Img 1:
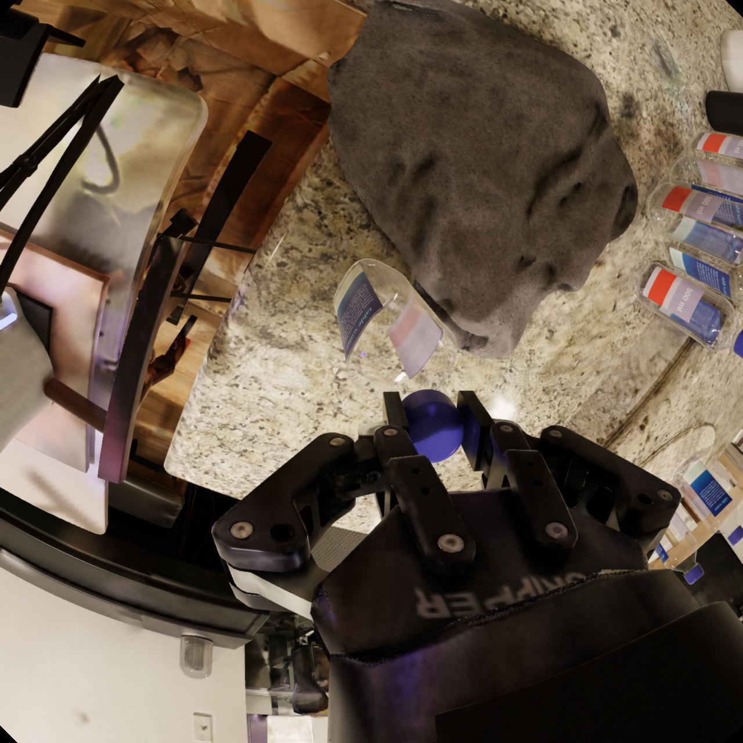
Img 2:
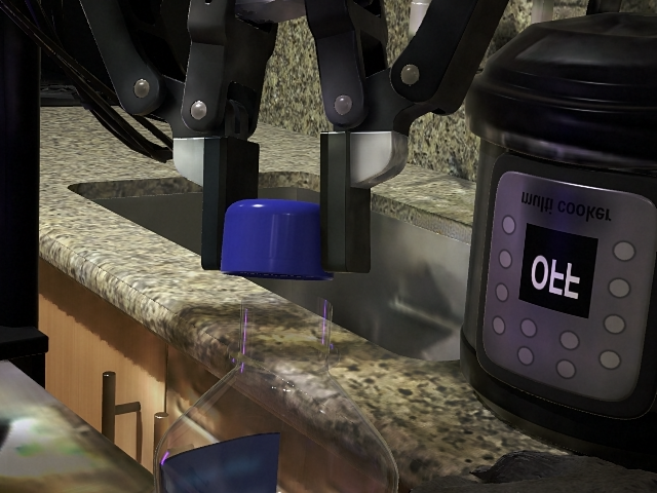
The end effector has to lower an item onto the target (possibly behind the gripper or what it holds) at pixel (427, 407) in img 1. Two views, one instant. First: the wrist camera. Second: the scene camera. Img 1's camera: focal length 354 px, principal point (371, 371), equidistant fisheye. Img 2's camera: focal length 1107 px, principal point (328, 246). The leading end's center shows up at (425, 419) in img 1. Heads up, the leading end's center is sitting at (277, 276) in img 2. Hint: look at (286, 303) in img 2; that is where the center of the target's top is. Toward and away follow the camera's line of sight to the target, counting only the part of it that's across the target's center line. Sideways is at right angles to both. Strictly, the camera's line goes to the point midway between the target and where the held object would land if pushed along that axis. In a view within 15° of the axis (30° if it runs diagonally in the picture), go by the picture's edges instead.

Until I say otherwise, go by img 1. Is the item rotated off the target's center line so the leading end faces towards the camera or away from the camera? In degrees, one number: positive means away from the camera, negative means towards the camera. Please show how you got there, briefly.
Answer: If it were straight, the item would be seen about 44° from end-on
It's seen about 26° from end-on
Its back end leans 44 - 26 = 18° towards the camera, so its leading end points away from the camera
Answer: 18
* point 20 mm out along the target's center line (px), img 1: (439, 433)
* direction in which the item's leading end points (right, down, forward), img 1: [-0.04, -0.27, 0.96]
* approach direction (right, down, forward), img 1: [-0.16, -0.53, 0.83]
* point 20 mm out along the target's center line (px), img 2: (291, 233)
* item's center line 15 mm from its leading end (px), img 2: (280, 222)
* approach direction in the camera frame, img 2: [-0.07, 0.97, 0.24]
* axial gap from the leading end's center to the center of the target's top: 7.6 mm
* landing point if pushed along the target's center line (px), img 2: (275, 303)
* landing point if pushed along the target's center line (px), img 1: (421, 409)
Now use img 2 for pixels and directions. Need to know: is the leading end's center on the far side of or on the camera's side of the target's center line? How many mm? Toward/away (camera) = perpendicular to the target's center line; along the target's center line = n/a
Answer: 0.1 mm to the far side
